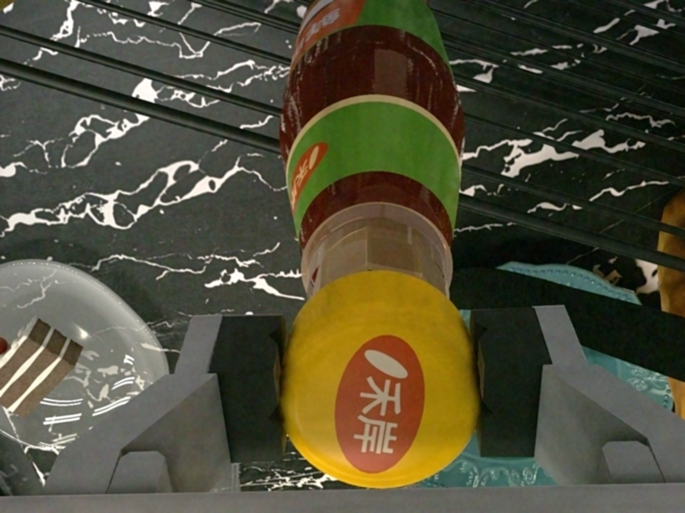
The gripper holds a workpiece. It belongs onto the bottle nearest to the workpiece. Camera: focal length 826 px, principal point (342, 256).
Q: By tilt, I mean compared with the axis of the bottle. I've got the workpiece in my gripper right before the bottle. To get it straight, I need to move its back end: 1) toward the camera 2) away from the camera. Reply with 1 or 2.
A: 2
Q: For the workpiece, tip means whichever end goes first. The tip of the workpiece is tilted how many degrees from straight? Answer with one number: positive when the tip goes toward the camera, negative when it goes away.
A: -11.9°
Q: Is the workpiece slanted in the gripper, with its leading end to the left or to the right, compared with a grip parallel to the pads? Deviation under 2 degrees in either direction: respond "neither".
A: neither
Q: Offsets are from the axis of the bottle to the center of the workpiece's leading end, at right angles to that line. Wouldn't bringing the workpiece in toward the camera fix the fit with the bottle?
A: No
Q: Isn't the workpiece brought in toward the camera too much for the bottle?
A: Yes
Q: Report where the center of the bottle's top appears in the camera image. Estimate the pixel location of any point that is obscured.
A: (378, 322)
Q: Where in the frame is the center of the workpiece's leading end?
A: (378, 356)
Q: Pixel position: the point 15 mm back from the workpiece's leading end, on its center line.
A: (379, 399)
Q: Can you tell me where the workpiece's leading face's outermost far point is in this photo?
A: (381, 438)
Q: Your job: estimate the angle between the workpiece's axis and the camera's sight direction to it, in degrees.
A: 25.1 degrees
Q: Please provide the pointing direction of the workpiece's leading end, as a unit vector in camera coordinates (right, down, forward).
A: [0.03, -0.31, 0.95]
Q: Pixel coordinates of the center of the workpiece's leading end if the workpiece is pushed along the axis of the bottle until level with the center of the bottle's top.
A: (377, 313)
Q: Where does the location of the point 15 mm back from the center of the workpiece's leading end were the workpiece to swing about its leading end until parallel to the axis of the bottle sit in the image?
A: (380, 416)
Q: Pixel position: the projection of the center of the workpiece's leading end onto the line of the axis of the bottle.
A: (380, 366)
